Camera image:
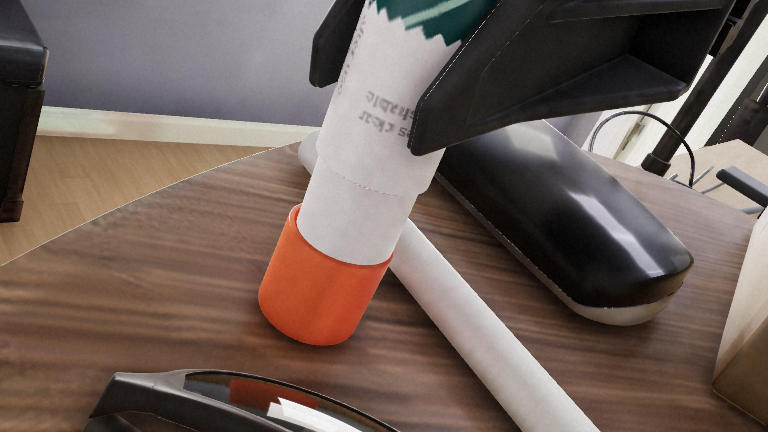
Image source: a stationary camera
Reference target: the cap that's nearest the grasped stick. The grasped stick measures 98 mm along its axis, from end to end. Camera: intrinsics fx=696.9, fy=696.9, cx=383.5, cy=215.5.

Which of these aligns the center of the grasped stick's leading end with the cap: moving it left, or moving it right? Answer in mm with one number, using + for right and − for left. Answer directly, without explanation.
-0.7

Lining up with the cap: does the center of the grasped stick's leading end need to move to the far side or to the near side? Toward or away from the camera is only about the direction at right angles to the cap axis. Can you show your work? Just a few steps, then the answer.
Leading end at (345, 233), cap at (342, 233)
Gap along the axis ≈ 1.6 mm
Pushed straight in, it lands at (342, 239)
Its miss has a component of 5.5 px to the near side
Scale that way ≈ 2.09 px/mm
Offset = 5.5 / 2.09 = 2.6 mm
Final answer: Far side

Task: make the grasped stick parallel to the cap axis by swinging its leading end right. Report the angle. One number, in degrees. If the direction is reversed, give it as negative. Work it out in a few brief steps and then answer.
Leading end at (345, 233)
50 mm back along its center line: (425, 32)
If it were straight, that would be at (436, 36)
The difference has a component of 12.6 px left
At about 4.99 px/mm, that's 12.6 / 4.99 = 2.5 mm
Its upper end leans asin(2.5 / 50) = 3° that way, so its leading end points right
Final answer: -3

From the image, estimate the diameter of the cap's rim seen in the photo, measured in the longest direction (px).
101 px

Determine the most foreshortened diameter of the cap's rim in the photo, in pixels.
49 px

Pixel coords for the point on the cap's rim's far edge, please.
(352, 211)

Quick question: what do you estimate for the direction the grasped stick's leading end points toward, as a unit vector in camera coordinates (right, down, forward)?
[-0.34, 0.82, 0.46]

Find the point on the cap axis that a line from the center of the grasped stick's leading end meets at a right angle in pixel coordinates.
(344, 227)
